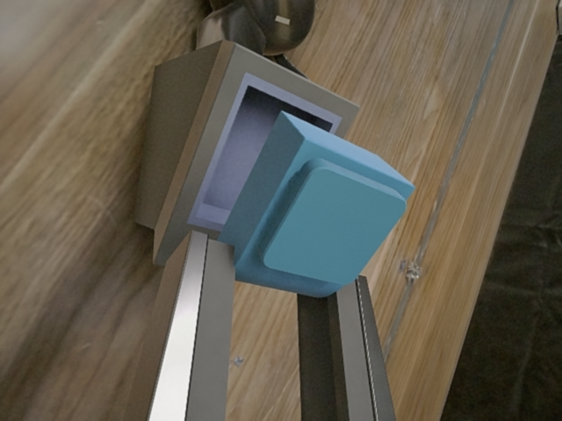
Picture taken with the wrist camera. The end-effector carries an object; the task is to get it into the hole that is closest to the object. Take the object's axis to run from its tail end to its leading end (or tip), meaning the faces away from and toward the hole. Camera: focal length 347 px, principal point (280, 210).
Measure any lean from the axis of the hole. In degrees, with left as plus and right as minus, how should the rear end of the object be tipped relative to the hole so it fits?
-2°
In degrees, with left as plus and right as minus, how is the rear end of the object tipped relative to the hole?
+2°
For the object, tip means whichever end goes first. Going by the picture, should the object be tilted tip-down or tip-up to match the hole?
tip-down
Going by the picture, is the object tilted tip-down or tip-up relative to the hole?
tip-up
